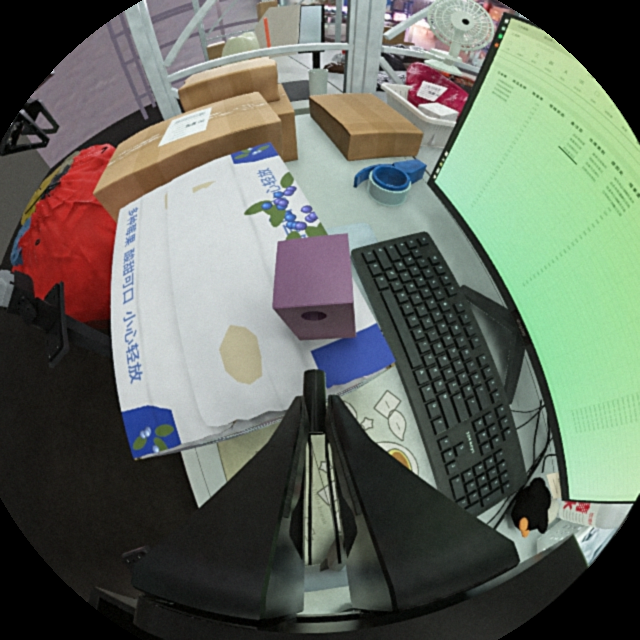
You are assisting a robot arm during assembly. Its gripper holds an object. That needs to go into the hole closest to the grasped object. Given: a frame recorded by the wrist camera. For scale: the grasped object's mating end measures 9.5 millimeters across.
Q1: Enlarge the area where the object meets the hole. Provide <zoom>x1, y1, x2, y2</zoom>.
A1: <zoom>230, 280, 430, 480</zoom>
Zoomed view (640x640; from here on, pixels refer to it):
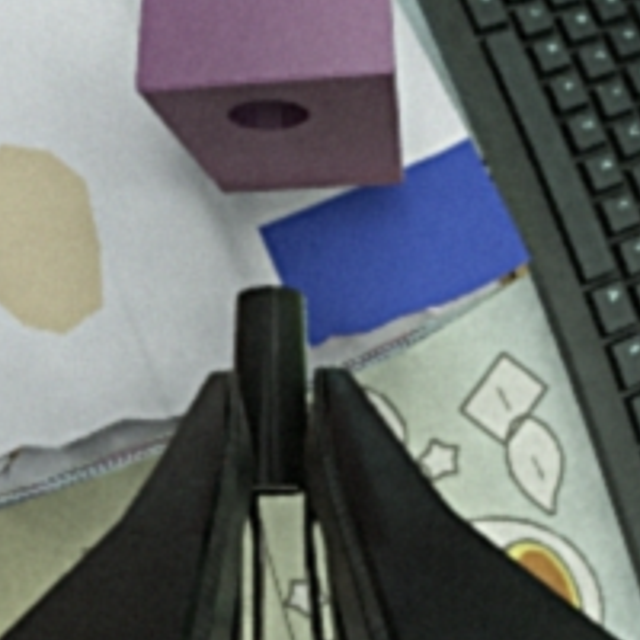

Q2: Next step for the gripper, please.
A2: Swing the object's back end 12° further from the camera, pivoting on its leading end. Shift the object 4.2 mm nearer to the camera. Then push it straight in.

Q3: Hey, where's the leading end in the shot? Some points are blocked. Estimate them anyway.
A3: (269, 297)

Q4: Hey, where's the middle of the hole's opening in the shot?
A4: (268, 115)

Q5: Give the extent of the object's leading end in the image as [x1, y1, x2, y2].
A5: [235, 284, 304, 309]

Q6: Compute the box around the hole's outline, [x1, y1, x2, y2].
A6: [226, 99, 310, 130]

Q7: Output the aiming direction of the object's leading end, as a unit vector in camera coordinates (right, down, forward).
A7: [-0.01, -0.84, 0.54]

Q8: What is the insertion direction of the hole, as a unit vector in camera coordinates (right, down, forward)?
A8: [-0.01, -0.94, 0.35]

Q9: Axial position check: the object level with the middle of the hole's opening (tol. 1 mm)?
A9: no

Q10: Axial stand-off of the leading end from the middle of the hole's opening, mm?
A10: 23.6 mm

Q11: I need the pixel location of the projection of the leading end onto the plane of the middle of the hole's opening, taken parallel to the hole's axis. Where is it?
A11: (268, 126)

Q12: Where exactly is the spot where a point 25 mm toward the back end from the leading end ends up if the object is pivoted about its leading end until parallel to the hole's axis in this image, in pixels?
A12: (271, 489)

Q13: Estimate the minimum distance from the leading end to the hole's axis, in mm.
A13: 4.2 mm
